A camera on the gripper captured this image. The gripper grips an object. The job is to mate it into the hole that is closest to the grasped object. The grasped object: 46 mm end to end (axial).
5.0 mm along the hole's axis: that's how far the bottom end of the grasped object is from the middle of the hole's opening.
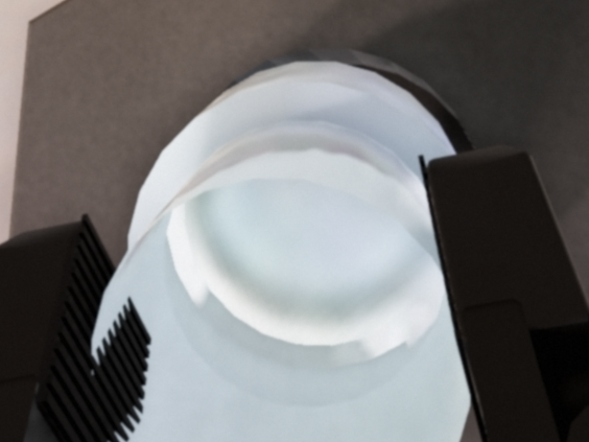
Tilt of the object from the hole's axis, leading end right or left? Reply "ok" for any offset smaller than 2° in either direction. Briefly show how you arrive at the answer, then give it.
Leading end at (315, 211)
30 mm back along its center line: (292, 303)
If it were straight, that would be at (257, 213)
The difference has a component of 32.4 px right
At about 10.42 px/mm, that's 32.4 / 10.42 = 3.1 mm
Its tail end leans asin(3.1 / 30) = 6° that way, so its leading end points left
So: left
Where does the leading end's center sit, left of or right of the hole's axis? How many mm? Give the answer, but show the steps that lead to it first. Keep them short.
Leading end at (315, 211), hole at (321, 212)
Gap along the axis ≈ 5.0 mm
Pushed straight in, it lands at (322, 210)
Its miss has a component of 1.0 px right
Scale that way ≈ 7.64 px/mm
Offset = 1.0 / 7.64 = 0.1 mm
So: right, 0.1 mm
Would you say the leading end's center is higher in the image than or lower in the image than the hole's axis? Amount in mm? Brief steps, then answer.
Leading end at (315, 211), hole at (321, 212)
Gap along the axis ≈ 5.0 mm
Pushed straight in, it lands at (322, 210)
Its miss has a component of 1.9 px up in the image
Scale that way ≈ 7.99 px/mm
Offset = 1.9 / 7.99 = 0.2 mm
So: higher, 0.2 mm
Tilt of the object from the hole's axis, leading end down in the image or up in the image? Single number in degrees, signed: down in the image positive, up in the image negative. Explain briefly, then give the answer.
Leading end at (315, 211)
30 mm back along its center line: (292, 303)
If it were straight, that would be at (257, 213)
The difference has a component of 90.0 px down in the image
At about 11.15 px/mm, that's 90.0 / 11.15 = 8.1 mm
Its tail end leans asin(8.1 / 30) = 16° that way, so its leading end points up in the image
So: -16
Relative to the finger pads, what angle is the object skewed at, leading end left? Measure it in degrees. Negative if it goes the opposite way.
0
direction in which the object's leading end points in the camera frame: [0.13, -0.04, 0.99]
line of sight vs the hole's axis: 10°
